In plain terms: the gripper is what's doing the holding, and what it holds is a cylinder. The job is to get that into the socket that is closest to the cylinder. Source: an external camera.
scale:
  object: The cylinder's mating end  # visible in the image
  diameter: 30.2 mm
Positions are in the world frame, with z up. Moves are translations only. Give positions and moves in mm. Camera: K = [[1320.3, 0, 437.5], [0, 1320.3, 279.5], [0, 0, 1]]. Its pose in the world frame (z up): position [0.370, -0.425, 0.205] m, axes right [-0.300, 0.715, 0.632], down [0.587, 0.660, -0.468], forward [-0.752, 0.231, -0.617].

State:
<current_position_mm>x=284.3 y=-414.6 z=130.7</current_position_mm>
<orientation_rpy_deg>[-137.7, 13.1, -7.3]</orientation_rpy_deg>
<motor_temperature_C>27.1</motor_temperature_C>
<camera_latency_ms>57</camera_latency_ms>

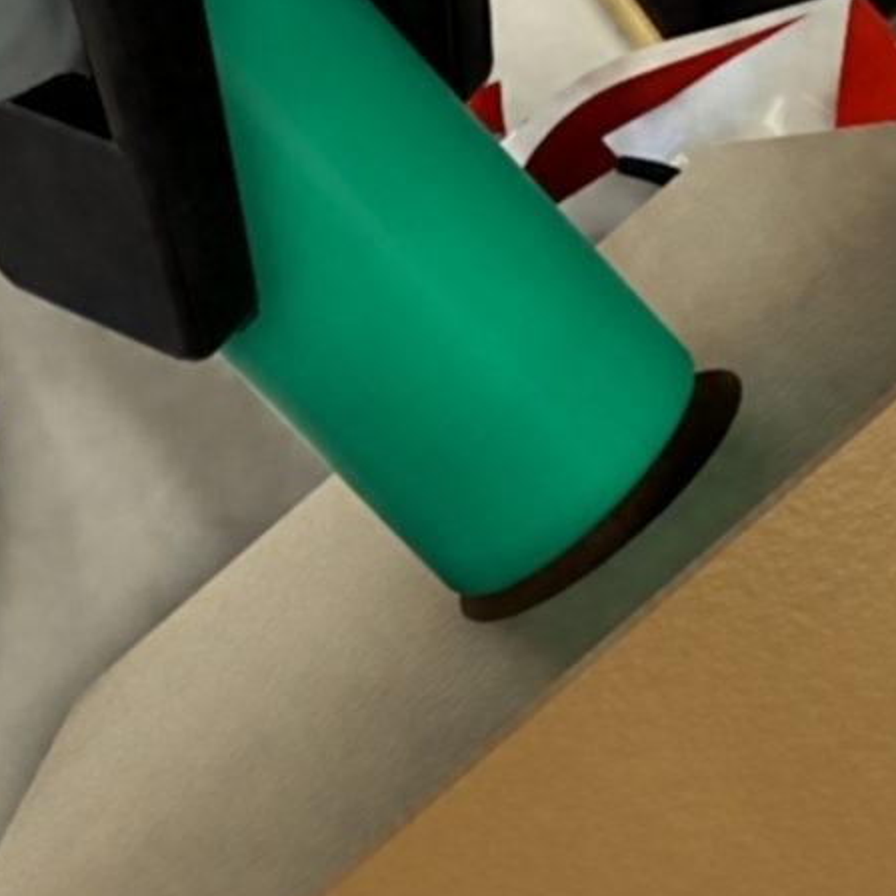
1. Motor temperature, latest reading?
27.1 C
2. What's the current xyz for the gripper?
x=284.3 y=-414.6 z=130.7
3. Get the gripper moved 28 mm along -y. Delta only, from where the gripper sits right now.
x=0.0 y=-28.0 z=0.0
